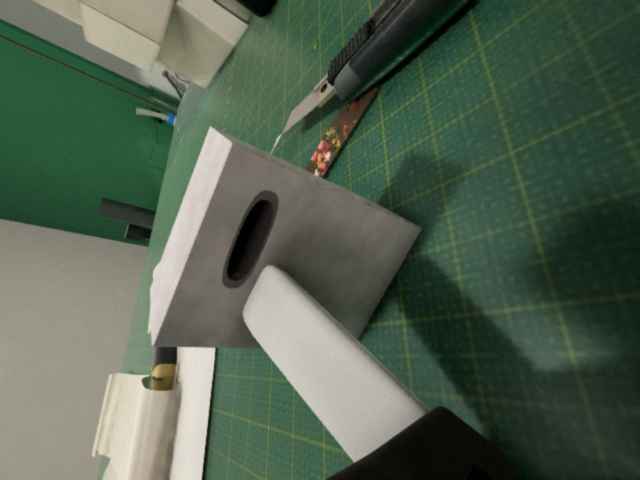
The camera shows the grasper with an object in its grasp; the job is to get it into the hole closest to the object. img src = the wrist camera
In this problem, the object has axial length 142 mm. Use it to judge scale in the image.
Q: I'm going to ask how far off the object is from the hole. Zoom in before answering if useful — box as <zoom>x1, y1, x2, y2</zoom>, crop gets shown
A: <zoom>150, 150, 480, 480</zoom>
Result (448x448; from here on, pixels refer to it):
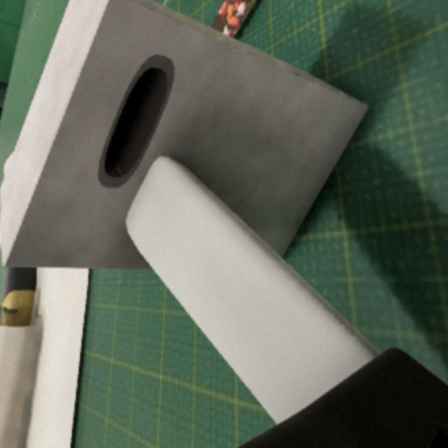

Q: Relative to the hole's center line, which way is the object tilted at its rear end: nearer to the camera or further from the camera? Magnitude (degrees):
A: further, 19.4 degrees

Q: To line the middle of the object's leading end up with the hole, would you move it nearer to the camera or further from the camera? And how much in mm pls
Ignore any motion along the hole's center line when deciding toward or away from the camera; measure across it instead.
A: nearer, 15 mm

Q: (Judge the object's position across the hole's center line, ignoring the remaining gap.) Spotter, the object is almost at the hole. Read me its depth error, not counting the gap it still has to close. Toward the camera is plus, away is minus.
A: -15 mm

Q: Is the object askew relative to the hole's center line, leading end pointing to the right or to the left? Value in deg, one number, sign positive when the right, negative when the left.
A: -11.2

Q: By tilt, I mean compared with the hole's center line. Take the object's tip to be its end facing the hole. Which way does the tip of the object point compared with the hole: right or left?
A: Left

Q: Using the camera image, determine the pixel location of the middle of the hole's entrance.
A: x=135, y=124

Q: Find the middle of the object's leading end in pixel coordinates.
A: x=141, y=187

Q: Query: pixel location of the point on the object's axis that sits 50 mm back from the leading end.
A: x=306, y=368

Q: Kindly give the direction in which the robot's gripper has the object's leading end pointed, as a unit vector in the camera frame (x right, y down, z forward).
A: [-0.68, -0.55, 0.48]

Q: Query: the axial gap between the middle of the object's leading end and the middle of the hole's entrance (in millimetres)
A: 1 mm

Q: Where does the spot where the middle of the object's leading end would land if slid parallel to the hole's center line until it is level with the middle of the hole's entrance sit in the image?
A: x=140, y=185

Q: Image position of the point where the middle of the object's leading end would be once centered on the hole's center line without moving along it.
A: x=136, y=126

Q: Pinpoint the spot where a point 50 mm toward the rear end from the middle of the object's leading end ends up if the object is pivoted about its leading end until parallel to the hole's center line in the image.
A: x=246, y=389
